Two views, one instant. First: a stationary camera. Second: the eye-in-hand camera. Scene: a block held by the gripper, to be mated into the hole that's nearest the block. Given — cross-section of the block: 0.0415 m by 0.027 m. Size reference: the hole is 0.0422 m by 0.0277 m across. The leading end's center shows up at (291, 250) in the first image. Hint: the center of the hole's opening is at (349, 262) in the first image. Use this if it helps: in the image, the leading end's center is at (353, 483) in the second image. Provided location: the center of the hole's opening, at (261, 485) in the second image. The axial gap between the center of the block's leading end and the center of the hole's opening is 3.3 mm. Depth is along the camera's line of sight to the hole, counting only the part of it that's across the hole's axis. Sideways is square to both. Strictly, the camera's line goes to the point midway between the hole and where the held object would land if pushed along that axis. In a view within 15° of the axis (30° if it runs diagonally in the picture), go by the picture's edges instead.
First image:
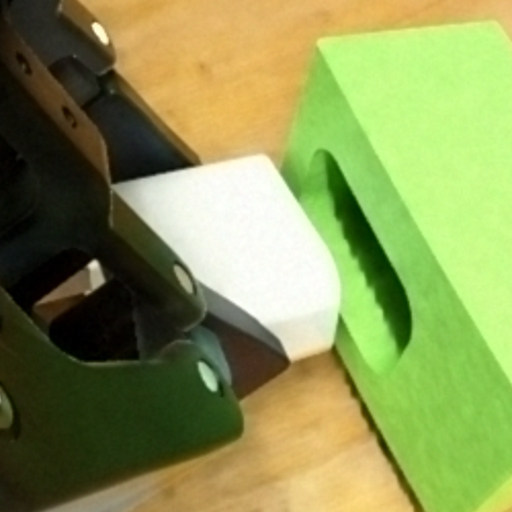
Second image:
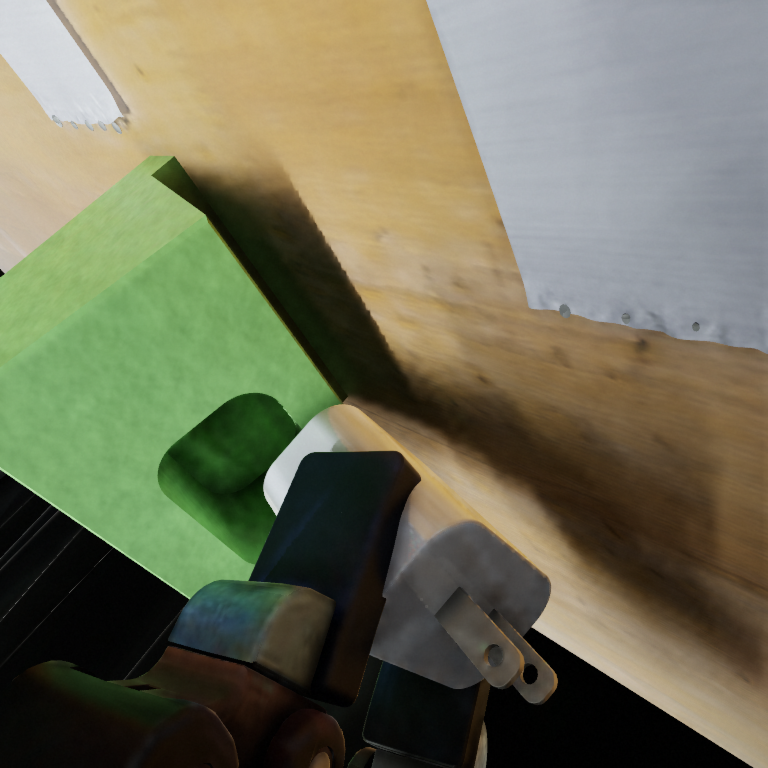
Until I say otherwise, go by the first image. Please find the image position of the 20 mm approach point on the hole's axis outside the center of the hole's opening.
(251, 288)

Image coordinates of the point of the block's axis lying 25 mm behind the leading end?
(178, 280)

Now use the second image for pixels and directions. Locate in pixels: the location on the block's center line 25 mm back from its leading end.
(414, 553)

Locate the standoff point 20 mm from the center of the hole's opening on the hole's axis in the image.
(299, 544)

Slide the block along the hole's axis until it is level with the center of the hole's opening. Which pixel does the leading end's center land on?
(346, 475)

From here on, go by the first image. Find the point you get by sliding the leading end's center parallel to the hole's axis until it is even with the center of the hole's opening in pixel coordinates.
(305, 247)

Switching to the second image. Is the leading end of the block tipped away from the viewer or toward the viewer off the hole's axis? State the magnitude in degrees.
1° away

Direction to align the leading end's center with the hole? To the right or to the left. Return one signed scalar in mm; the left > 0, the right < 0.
+15.6

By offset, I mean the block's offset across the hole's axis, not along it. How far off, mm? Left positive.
-15.6 mm

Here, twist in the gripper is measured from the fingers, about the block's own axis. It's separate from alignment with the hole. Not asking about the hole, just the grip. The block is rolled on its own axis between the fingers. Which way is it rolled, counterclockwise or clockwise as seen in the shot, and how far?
Counterclockwise, 8°

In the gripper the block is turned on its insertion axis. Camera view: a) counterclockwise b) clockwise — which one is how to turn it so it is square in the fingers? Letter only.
b

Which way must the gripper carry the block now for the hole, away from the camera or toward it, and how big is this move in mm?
Toward the camera, 13.1 mm.

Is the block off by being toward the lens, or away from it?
Away from the lens, 13.1 mm.

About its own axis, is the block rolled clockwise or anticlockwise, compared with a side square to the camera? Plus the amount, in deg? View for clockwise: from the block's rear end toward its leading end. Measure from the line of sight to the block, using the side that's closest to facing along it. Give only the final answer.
10° anticlockwise

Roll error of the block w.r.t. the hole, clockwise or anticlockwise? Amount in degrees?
11° anticlockwise

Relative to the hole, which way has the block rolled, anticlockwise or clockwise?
anticlockwise

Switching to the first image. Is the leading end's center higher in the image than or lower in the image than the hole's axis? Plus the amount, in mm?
5.0 mm higher

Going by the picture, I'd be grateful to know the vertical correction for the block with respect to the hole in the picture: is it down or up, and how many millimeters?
Down, 5.0 mm
